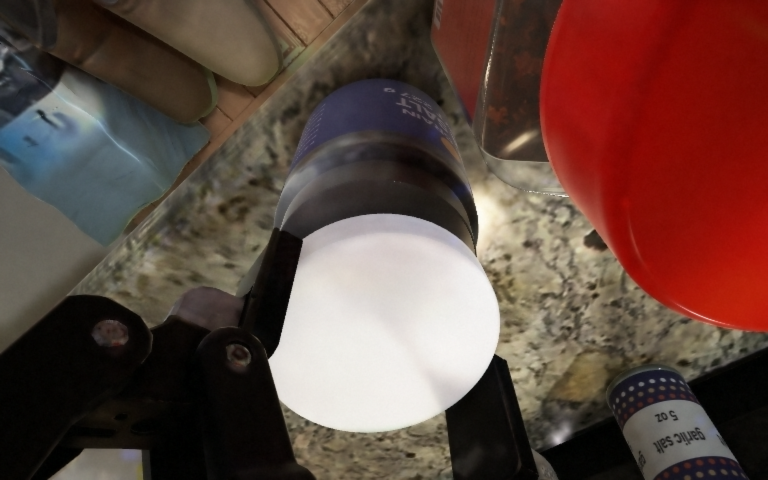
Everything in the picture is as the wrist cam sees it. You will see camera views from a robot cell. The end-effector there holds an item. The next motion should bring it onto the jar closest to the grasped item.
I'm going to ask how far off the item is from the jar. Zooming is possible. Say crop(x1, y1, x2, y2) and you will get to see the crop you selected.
crop(110, 100, 490, 480)
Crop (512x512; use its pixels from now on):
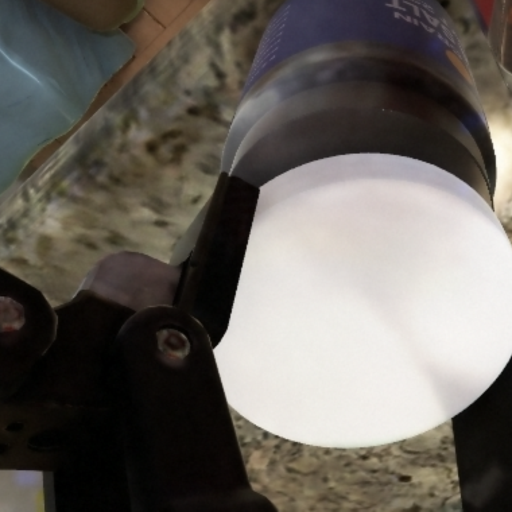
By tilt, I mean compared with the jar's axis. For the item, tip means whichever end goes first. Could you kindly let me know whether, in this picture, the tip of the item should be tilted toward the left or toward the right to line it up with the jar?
The tip should be tilted toward the right.
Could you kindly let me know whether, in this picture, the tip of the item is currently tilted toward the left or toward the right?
The tip is tilted toward the left.
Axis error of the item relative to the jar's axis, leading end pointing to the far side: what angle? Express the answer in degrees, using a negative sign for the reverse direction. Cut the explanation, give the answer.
8
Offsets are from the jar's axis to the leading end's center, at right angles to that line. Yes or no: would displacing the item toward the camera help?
Yes
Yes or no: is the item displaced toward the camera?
No
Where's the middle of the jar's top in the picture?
[357, 229]
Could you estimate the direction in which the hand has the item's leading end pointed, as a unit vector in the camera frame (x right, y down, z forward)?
[-0.10, -0.44, 0.89]
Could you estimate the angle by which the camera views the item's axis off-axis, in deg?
36°
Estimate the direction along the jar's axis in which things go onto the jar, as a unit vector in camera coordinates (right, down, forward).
[-0.02, -0.57, 0.82]
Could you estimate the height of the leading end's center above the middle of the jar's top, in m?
0.0087 m
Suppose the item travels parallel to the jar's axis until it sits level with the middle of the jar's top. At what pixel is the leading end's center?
[359, 268]
